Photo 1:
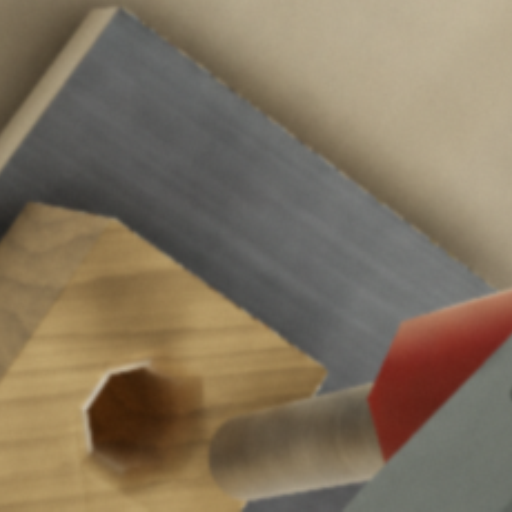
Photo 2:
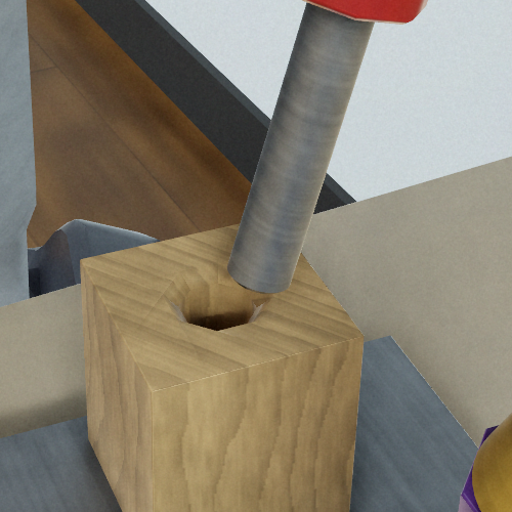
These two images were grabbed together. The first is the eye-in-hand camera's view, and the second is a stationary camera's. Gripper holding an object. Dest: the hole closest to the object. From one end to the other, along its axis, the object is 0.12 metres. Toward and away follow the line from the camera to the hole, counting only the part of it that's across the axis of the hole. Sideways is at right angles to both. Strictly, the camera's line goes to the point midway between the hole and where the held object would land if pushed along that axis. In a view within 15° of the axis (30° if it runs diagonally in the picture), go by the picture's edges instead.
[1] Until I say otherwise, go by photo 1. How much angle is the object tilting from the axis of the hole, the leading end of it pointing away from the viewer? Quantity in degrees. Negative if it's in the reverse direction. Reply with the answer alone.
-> -1
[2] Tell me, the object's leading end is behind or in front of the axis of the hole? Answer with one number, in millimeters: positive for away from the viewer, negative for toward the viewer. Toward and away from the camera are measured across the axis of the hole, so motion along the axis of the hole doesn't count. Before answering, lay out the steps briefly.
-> Photo 1: leading end at x=243, y=457, hole at x=142, y=420
Photo 2: leading end at x=257, y=278, hole at x=217, y=295
Let g be the gap along the axis, d the offset away from photo 1's camera, and s the offset downward in photo 1
s ≈ -0.9 mm
In photo 1 it looks 10.9 mm out along the axis: 0.34 g + 0.94 d + 0.01 s = 10.9
In photo 2 it looks 2.3 mm out along the axis: 0.79 g - 0.53 d - 0.31 s = 2.3
Solving: g = 8.3 mm, d = 8.6 mm
Answer: 8.6
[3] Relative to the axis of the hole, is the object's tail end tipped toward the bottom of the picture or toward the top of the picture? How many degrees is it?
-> 16 degrees up
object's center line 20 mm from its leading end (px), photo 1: x=342, y=437
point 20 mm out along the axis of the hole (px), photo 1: x=206, y=450
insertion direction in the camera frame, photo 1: [-0.49, 0.09, 0.87]
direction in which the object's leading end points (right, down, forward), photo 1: [-0.59, 0.31, 0.74]
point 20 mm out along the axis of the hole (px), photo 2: x=219, y=173
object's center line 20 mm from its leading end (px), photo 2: x=300, y=142
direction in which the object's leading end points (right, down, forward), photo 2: [-0.27, 0.88, 0.40]
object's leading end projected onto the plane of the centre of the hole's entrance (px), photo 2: x=256, y=328
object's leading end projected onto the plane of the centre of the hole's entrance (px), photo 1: x=216, y=444
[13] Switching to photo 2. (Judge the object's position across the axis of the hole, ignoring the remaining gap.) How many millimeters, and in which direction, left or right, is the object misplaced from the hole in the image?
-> 5.2 mm, right
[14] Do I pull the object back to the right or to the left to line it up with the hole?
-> left
